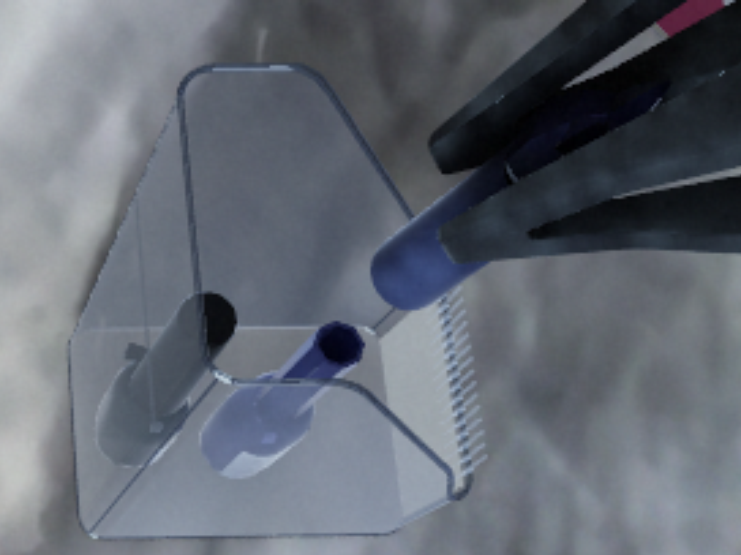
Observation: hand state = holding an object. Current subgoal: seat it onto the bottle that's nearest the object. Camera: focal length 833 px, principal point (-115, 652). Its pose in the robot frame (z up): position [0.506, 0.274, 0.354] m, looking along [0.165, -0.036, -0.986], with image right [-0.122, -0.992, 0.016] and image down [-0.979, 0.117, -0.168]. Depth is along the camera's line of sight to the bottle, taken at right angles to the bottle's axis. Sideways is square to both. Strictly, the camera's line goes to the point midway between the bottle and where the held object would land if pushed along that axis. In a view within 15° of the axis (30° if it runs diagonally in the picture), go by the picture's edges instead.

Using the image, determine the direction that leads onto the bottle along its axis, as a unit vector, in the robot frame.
[0.00, 0.00, -1.00]
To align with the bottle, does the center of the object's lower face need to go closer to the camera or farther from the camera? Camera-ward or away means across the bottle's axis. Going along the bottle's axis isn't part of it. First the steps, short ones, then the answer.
Bottom at (405, 274), bottle at (339, 344)
Gap along the axis ≈ 35.0 mm
Pushed straight on, it lands at (333, 345)
Its miss has a component of 4.3 px closer to the camera
Scale that way ≈ 2.96 px/mm
Offset = 4.3 / 2.96 = 1.5 mm
Final answer: farther
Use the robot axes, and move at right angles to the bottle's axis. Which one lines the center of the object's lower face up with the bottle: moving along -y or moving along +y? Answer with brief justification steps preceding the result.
Move down in the image ≈ 1.1 mm, along [-0.80, -0.60, 0.00]
Move farther from the camera ≈ 1.4 mm, along [0.60, -0.80, 0.00]
y: 1.1 × -0.6 + 1.4 × -0.8 = -1.8 mm
Final answer: -y
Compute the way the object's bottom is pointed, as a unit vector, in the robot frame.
[0.08, 0.09, -0.99]
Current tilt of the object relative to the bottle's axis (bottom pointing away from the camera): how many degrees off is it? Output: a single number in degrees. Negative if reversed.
-1
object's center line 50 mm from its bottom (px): (583, 140)
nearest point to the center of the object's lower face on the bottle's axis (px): (412, 274)
